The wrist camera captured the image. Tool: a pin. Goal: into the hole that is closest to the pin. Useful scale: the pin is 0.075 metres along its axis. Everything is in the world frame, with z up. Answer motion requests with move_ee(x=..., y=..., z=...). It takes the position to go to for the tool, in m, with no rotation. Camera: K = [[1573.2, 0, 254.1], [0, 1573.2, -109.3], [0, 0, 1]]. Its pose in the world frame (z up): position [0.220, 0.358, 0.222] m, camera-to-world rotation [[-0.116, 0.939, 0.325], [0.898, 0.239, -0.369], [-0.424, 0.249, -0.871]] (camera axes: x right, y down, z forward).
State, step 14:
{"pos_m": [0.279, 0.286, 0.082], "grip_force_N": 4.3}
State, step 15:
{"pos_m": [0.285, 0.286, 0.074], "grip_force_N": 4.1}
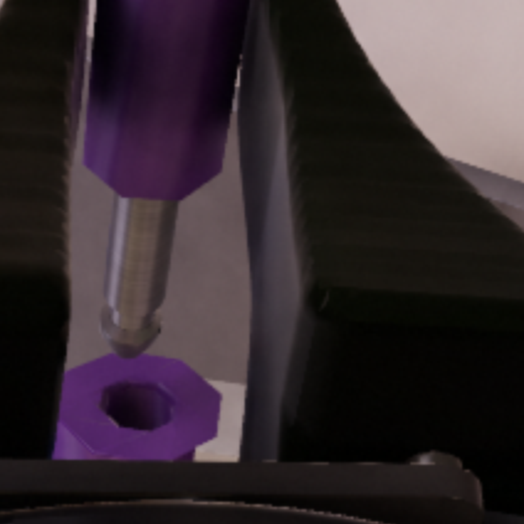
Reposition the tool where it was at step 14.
move_ee(x=0.279, y=0.286, z=0.082)
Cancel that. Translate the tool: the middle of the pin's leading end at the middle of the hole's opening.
move_ee(x=0.293, y=0.289, z=0.074)
